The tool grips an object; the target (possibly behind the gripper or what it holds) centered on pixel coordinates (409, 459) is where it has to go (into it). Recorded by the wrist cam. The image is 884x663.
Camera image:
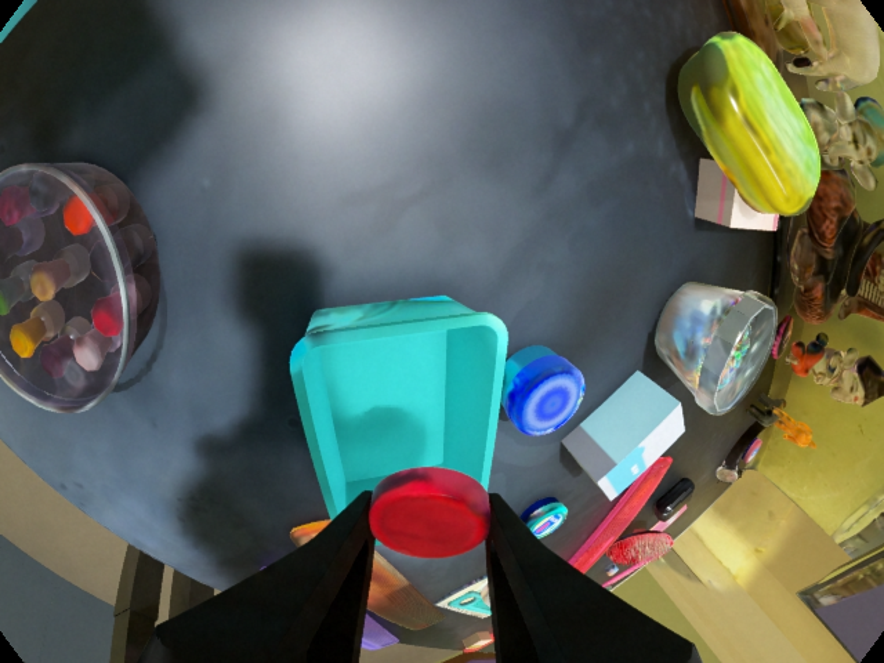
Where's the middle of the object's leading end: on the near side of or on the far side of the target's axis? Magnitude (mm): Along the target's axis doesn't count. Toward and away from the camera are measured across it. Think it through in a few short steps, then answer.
Leading end at (430, 504), target at (409, 459)
Gap along the axis ≈ 26.7 mm
Pushed straight in, it lands at (407, 447)
Its miss has a component of 12.0 px to the near side
Scale that way ≈ 1.91 px/mm
Offset = 12.0 / 1.91 = 6.3 mm
So: 6.3 mm to the near side
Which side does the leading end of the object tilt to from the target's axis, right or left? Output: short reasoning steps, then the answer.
Leading end at (430, 504)
10 mm back along its center line: (429, 531)
If it were straight, that would be at (441, 530)
The difference has a component of 11.1 px left
At about 3.53 px/mm, that's 11.1 / 3.53 = 3.1 mm
Its tail end leans asin(3.1 / 10) = 18° that way, so its leading end points right
So: Right
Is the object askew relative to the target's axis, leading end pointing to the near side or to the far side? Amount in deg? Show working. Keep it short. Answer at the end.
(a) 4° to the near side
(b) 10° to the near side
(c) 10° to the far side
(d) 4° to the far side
Leading end at (430, 504)
10 mm back along its center line: (429, 531)
If it were straight, that would be at (441, 530)
The difference has a component of 1.3 px to the near side
At about 1.76 px/mm, that's 1.3 / 1.76 = 0.7 mm
Its tail end leans asin(0.7 / 10) = 4° that way, so its leading end points to the far side
So: d
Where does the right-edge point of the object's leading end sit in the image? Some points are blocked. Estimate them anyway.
(489, 496)
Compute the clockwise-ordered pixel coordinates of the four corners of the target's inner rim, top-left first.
(298, 348), (499, 321), (476, 517), (348, 546)
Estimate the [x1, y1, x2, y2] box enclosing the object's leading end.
[371, 465, 489, 534]
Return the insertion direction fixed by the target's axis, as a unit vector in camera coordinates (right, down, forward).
[-0.32, -0.42, 0.85]
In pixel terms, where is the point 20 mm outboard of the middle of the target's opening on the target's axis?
(425, 500)
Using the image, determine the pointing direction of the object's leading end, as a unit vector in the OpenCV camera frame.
[0.00, -0.44, 0.90]
